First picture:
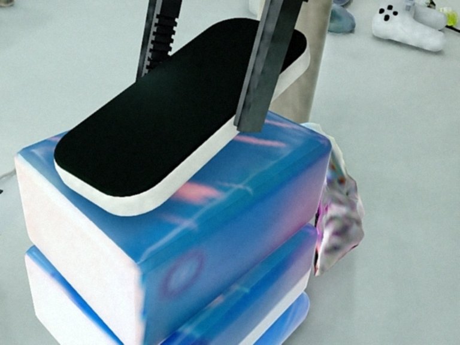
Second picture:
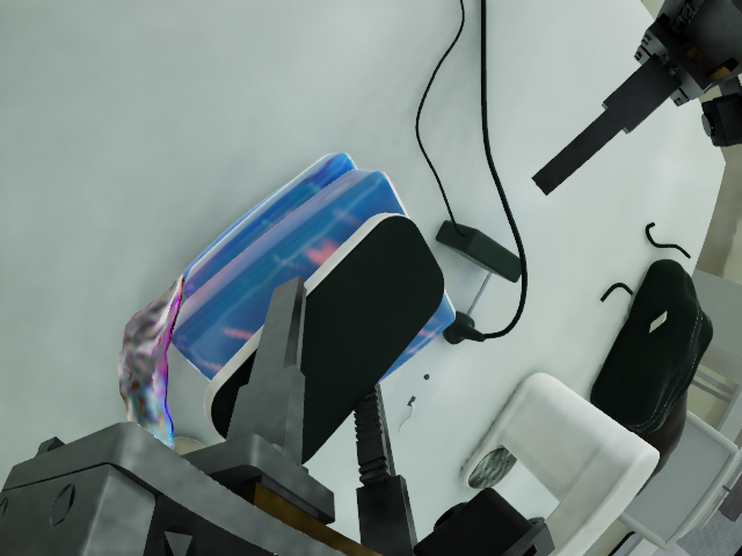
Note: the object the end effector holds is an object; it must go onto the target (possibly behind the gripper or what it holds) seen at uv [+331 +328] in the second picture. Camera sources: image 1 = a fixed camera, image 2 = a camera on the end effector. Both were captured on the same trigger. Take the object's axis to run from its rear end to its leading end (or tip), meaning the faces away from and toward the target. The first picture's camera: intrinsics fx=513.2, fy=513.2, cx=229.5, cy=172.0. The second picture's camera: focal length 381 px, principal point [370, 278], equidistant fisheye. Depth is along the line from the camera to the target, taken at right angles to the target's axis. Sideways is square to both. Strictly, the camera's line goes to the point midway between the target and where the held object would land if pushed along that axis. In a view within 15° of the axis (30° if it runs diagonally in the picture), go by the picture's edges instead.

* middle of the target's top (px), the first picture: [178, 145]
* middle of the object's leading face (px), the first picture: [194, 113]
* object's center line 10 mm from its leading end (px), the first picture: [189, 96]
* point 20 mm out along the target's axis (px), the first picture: [180, 109]
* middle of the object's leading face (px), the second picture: [329, 337]
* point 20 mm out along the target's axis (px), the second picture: [341, 346]
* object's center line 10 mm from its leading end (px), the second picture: [341, 344]
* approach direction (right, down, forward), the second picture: [-0.33, -0.28, 0.90]
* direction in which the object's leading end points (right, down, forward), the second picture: [-0.59, -0.16, 0.79]
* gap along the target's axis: 0.020 m
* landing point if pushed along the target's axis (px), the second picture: [320, 320]
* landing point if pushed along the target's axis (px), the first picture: [192, 150]
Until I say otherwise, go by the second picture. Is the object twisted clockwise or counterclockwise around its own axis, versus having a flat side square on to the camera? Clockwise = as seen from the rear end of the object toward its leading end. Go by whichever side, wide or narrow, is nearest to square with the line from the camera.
clockwise
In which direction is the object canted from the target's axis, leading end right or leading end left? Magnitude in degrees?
left, 18°
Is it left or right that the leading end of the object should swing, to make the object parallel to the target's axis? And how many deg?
right, 18°
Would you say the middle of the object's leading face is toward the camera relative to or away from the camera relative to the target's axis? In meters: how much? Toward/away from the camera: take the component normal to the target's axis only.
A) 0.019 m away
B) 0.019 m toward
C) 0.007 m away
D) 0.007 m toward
D
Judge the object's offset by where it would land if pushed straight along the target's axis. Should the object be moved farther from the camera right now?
Yes
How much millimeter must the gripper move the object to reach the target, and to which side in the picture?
3 mm to the right
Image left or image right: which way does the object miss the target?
Image left
